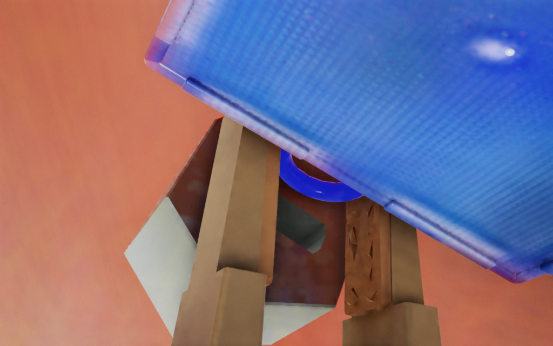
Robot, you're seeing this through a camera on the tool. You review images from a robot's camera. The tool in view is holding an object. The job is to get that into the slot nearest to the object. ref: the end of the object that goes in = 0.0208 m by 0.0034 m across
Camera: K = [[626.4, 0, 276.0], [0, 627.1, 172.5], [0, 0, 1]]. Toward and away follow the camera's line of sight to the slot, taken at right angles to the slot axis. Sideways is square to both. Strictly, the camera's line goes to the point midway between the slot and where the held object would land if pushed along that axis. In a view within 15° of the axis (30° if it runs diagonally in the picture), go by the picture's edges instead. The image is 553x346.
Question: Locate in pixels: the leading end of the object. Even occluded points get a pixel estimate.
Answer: (297, 186)
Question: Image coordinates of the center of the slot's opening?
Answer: (274, 209)
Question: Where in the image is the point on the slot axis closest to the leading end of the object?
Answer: (293, 191)
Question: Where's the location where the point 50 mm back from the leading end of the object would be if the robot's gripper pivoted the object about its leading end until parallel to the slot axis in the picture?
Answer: (463, 31)
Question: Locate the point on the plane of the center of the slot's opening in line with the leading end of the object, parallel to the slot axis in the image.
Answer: (278, 204)
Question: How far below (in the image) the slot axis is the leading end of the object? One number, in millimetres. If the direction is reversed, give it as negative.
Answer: 0
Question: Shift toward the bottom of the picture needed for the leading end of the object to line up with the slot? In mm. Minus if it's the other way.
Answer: 0
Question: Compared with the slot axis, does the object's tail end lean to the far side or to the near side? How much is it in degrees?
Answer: near side, 3°
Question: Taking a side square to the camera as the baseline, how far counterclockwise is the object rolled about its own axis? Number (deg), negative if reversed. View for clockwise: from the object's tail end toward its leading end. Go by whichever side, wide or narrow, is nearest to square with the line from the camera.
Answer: 23
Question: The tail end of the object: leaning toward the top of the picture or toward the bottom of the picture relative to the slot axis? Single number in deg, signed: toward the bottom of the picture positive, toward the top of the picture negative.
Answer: 1
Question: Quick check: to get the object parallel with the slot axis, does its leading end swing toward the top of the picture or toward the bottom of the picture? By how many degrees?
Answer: down, 1°
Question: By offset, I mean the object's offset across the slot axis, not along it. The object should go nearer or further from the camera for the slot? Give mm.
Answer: Nearer, 2 mm.
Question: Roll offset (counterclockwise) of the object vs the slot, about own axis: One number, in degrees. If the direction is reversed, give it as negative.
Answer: 5
